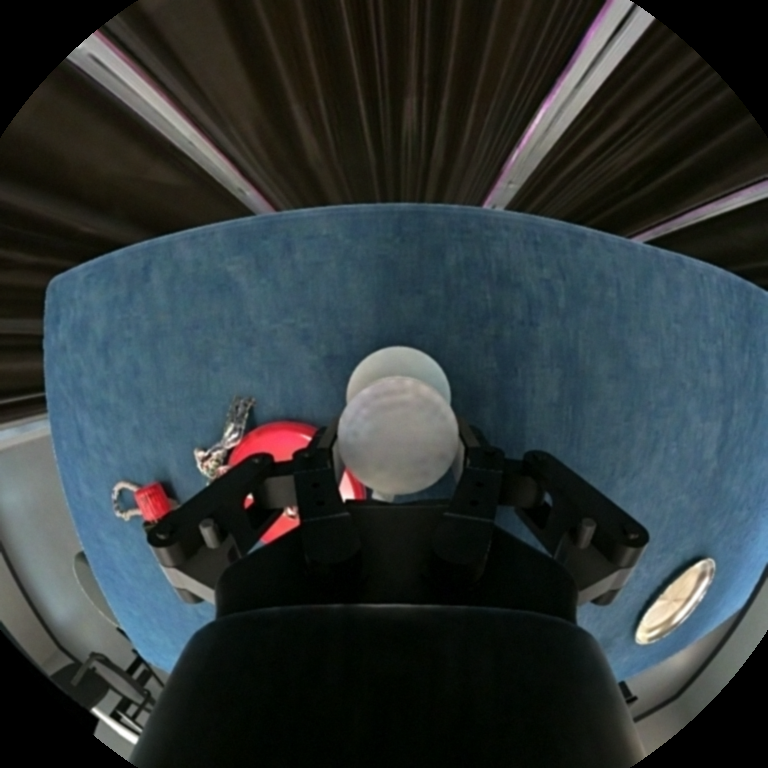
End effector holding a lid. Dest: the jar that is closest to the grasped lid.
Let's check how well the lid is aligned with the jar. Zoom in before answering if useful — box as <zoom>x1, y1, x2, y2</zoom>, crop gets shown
<zoom>250, 260, 540, 550</zoom>
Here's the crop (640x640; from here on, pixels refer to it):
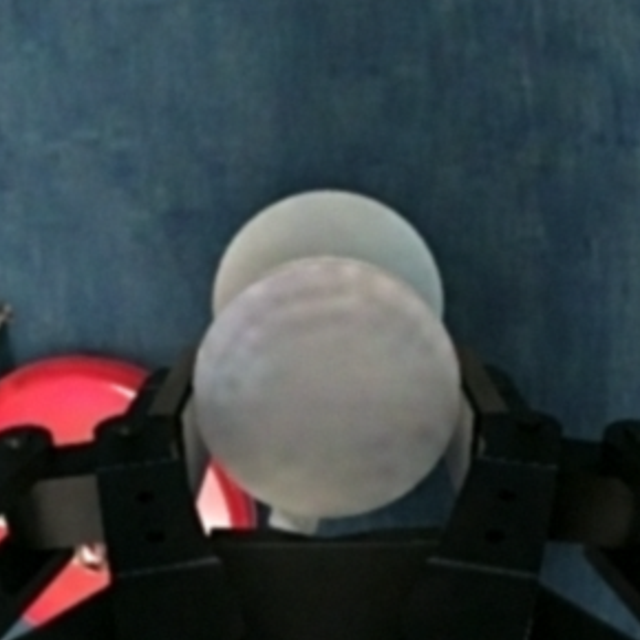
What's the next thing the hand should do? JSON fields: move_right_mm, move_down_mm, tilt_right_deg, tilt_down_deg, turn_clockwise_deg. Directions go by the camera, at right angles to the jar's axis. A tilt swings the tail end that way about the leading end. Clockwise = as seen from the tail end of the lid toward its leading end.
{"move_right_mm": 0.1, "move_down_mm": -14.9, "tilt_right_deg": 0, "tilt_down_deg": 0, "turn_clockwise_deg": 0}
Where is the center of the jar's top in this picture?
(327, 307)
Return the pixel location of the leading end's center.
(326, 383)
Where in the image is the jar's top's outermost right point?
(443, 307)
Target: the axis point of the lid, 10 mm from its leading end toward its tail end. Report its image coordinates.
(326, 397)
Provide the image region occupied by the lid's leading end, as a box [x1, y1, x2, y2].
[201, 257, 451, 497]
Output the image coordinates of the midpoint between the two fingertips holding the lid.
(327, 392)
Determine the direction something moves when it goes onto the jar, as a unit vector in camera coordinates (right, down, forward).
[0.05, -0.12, 0.99]
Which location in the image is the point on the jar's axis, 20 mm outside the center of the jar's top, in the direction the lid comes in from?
(327, 326)
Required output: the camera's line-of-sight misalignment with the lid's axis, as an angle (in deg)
16 degrees
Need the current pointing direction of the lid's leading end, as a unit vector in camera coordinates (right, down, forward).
[0.05, -0.12, 0.99]
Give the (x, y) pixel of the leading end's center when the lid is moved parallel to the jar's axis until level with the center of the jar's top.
(326, 376)
